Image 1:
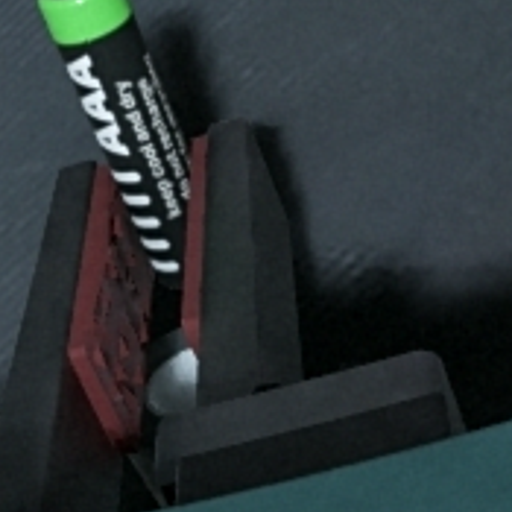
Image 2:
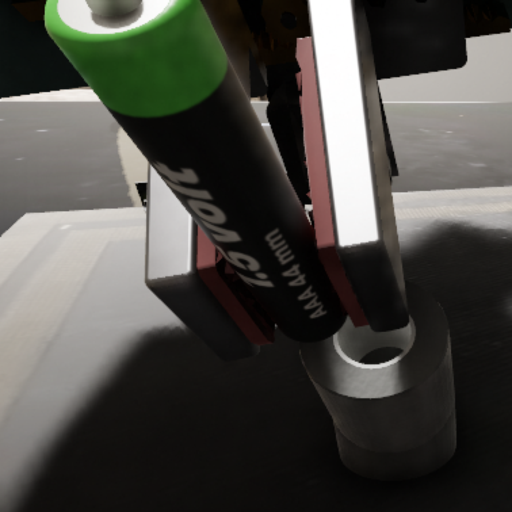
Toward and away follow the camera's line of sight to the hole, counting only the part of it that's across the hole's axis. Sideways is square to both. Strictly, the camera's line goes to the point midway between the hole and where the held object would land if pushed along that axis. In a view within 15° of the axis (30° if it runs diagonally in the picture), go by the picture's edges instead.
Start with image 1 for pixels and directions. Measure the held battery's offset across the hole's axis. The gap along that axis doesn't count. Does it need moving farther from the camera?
No.
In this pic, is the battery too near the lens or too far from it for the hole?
Too far
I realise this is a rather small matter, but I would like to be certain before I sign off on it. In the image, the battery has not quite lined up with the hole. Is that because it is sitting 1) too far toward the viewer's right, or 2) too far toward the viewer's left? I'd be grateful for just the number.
1
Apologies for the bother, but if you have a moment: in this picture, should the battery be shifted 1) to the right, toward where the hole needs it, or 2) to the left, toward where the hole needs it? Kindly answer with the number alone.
2
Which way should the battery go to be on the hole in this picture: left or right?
left
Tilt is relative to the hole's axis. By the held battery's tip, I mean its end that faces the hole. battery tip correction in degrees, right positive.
5
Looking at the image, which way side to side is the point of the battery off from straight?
Left
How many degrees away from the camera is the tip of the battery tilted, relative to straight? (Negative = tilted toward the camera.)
-3°
